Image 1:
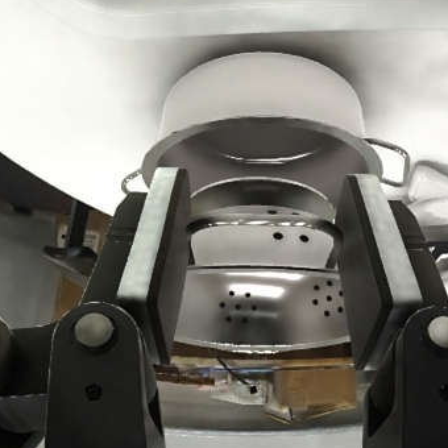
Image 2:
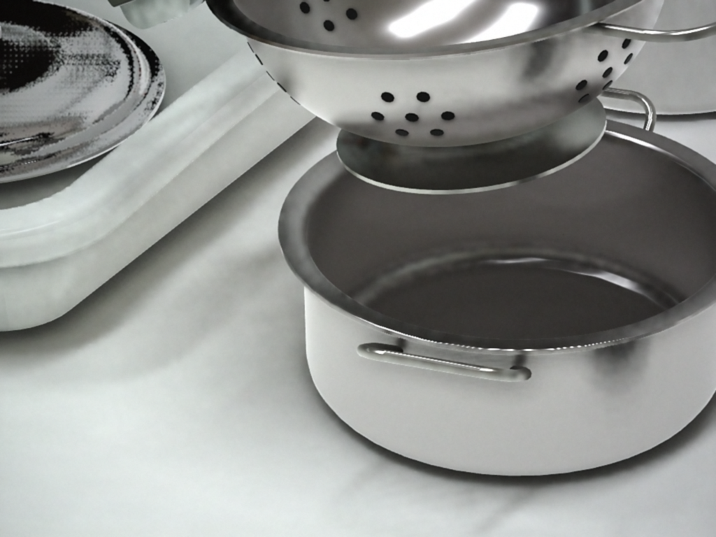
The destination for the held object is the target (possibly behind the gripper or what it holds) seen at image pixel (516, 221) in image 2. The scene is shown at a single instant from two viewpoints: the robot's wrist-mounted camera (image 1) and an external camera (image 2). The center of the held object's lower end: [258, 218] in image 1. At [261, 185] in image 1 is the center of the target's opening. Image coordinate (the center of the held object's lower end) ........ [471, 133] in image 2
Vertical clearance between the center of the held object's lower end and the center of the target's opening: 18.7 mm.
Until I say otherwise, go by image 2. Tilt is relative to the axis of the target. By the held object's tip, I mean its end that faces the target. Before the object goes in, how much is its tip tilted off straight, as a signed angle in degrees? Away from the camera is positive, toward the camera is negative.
-3°
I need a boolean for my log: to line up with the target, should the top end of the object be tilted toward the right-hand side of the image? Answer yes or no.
yes
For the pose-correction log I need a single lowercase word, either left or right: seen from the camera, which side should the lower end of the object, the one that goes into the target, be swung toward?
left
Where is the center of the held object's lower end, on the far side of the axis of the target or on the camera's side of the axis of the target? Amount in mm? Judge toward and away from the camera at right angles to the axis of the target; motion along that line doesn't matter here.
far side, 4.2 mm
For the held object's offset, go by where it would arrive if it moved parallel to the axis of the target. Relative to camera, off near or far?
Far
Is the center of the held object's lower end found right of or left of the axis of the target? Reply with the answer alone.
left
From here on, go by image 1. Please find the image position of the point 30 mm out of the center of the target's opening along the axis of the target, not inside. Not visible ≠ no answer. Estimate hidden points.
[261, 255]
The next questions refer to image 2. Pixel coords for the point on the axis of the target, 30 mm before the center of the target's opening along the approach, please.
[518, 94]
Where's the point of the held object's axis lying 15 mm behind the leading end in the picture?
[463, 67]
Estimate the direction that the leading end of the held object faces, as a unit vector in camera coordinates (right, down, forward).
[0.12, 0.88, 0.46]
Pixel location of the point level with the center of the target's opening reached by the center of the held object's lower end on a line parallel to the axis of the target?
[470, 211]
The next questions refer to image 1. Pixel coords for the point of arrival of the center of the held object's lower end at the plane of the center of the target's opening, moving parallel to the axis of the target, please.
[258, 174]
